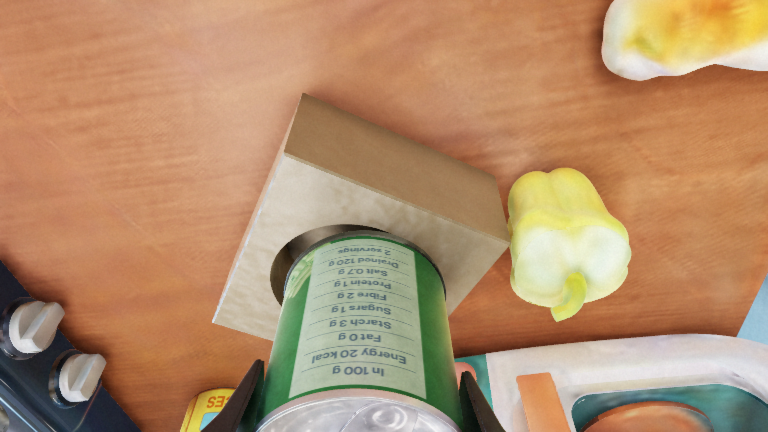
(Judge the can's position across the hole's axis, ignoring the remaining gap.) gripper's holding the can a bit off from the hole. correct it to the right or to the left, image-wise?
to the left
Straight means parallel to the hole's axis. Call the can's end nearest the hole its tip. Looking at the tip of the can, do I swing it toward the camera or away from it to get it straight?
Toward
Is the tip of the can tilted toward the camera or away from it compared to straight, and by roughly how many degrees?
Away from the camera, 6°
